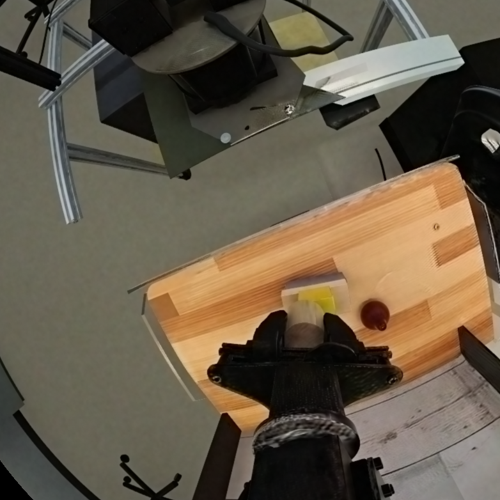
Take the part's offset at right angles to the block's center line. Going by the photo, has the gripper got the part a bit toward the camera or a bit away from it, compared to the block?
A bit toward the camera, 4.1 mm.
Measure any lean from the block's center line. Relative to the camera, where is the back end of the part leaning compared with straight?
Away from the camera
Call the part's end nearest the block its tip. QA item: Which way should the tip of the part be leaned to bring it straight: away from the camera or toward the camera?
The tip should be leaned 9° away from the camera.
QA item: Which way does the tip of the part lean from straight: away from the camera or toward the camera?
The tip leans 9° toward the camera.
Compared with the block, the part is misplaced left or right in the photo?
Left
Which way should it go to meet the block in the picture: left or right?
Right
